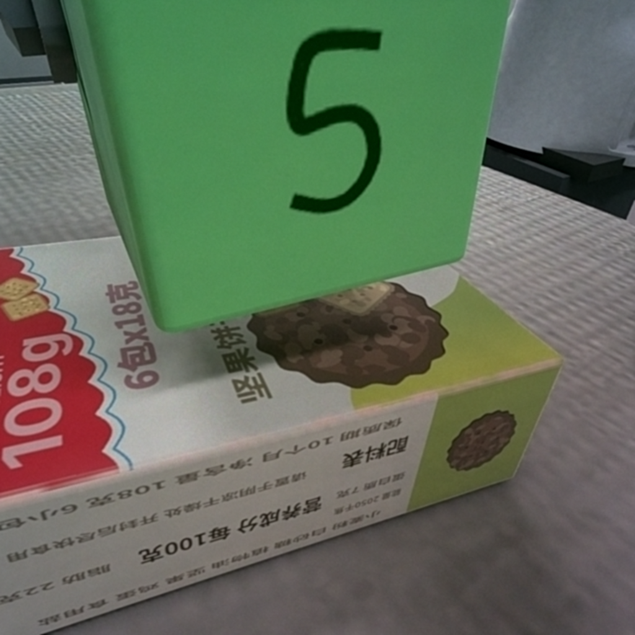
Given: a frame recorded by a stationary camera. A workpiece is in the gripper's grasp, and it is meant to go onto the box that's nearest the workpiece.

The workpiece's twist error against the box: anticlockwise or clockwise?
The twist error is anticlockwise.
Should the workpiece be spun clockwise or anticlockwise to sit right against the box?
clockwise
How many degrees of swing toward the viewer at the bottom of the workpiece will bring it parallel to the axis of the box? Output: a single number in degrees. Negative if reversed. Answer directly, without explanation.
1
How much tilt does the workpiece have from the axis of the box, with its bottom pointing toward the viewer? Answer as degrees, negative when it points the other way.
-1
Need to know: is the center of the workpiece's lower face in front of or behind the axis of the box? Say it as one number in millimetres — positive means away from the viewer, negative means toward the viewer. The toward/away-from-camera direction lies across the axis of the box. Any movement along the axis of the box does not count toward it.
-3.1
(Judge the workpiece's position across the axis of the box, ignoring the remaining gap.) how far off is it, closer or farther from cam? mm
closer, 3.1 mm
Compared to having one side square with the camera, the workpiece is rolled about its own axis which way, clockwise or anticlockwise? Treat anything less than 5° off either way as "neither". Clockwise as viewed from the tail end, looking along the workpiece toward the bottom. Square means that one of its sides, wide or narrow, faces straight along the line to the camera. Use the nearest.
anticlockwise
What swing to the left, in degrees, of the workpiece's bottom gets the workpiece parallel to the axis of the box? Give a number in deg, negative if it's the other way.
5
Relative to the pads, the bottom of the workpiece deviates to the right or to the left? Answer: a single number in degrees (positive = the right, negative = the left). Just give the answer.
0
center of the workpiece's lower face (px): (270,230)
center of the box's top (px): (242,300)
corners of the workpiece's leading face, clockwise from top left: (109,203), (338,165), (467,263), (153,343)
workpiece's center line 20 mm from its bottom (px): (266,154)
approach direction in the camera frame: [-0.07, 0.82, 0.57]
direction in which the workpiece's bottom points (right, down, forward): [0.00, 0.81, 0.59]
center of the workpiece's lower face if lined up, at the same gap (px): (242,224)
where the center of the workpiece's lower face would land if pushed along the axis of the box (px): (268,306)
